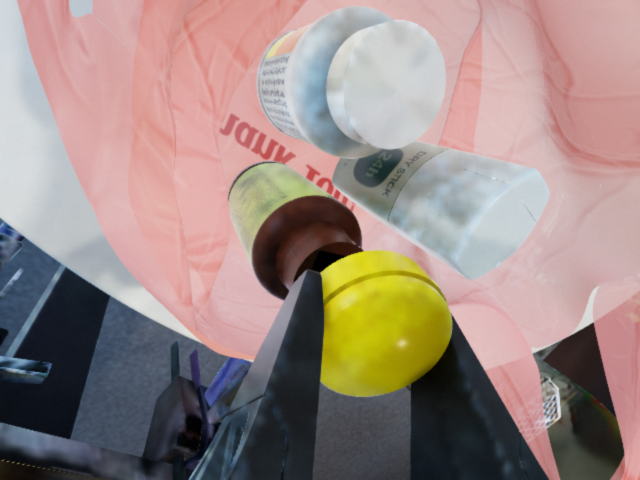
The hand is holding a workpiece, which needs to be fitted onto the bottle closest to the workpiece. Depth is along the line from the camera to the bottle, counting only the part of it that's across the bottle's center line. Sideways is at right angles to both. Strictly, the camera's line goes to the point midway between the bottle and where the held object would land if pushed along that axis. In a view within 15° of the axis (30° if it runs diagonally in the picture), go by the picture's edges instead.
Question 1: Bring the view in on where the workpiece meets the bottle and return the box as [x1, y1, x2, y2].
[220, 140, 470, 390]
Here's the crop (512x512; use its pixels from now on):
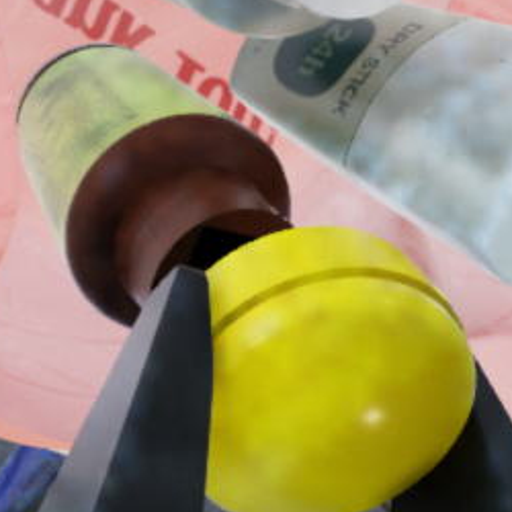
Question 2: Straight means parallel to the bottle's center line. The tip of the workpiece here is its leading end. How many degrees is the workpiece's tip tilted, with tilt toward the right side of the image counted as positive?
10°
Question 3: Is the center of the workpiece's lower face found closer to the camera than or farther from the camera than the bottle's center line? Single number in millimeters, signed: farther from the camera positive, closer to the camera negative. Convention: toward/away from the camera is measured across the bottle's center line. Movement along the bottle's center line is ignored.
-5.2
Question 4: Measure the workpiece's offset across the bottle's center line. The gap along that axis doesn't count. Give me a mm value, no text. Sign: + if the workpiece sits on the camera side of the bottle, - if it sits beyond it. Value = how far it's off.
5.2
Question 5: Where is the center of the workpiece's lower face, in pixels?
(298, 347)
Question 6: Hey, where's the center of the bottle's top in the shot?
(233, 290)
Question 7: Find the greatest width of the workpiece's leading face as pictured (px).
279 px
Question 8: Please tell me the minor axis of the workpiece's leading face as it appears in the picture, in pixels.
210 px
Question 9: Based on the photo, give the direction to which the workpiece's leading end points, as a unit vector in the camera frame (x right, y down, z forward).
[-0.19, -0.46, 0.87]
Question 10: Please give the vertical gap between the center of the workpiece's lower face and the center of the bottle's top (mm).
26.3 mm
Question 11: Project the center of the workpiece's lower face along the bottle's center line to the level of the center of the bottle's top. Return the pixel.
(227, 264)
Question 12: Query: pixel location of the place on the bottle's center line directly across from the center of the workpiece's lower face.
(303, 377)
